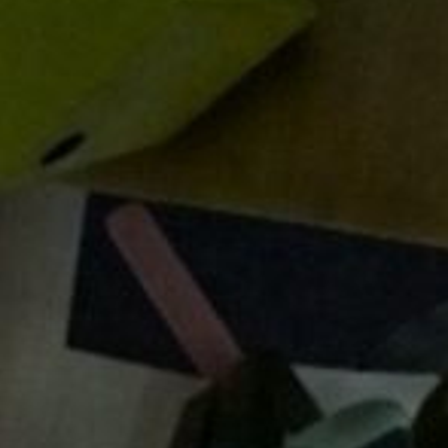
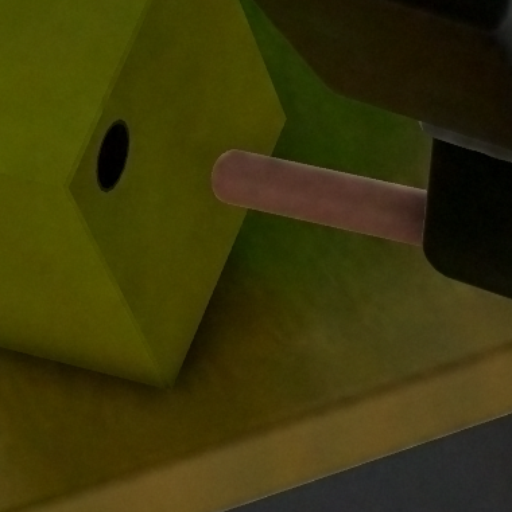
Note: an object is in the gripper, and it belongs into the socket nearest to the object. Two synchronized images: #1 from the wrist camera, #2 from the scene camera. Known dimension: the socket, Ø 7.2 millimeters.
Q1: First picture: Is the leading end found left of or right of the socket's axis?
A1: Right
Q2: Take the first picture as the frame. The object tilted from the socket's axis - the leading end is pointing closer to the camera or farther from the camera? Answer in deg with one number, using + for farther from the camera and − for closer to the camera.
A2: +0.9
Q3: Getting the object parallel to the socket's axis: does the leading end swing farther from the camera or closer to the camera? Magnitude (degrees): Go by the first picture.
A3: 0.9° closer
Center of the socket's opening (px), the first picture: (62, 149)
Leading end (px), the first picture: (120, 209)
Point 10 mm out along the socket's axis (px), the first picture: (101, 207)
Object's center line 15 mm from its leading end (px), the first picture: (180, 300)
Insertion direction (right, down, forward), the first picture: [-0.56, -0.83, 0.05]
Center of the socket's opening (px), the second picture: (113, 155)
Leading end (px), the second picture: (216, 173)
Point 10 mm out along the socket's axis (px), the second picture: (195, 175)
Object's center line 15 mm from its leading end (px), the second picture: (343, 200)
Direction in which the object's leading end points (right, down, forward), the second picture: [-0.91, -0.20, 0.37]
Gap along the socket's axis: 11.6 mm
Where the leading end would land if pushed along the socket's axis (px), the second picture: (120, 151)
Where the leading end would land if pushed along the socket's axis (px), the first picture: (74, 142)
